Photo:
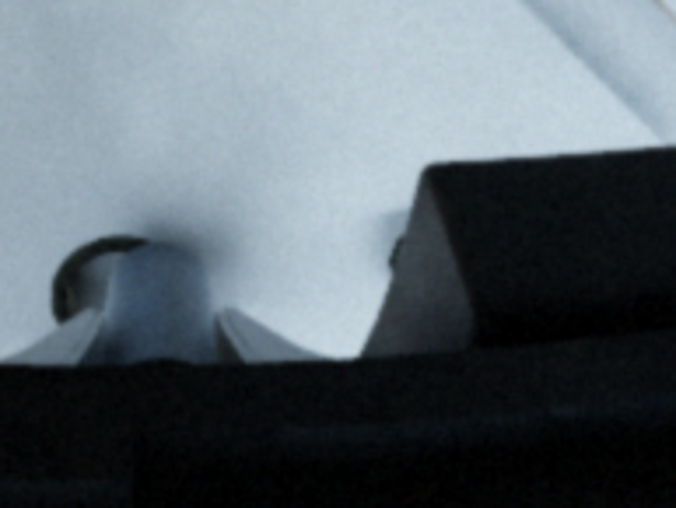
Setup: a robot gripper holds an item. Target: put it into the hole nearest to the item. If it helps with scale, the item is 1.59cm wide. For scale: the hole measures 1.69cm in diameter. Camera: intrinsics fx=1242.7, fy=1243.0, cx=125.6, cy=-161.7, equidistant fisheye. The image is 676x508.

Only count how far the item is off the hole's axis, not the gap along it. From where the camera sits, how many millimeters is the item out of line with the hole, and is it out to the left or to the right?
6.1 mm, to the right

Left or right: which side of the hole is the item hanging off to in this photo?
right

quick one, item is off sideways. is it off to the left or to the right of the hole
to the right

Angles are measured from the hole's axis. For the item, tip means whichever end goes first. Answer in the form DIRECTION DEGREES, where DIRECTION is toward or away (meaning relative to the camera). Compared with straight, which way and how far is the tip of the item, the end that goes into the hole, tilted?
away 6

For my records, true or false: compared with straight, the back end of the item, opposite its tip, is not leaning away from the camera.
True

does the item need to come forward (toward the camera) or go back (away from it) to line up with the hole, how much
back, 4.1 mm
